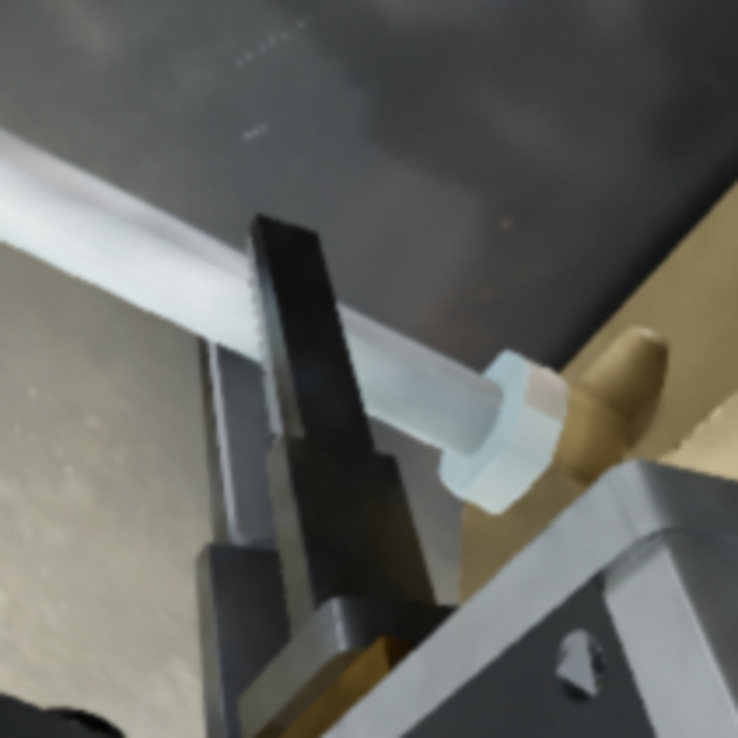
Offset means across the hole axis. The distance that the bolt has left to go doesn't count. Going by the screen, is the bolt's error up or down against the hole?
The error is down on the screen.
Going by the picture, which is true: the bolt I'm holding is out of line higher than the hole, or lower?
lower
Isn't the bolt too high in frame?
No
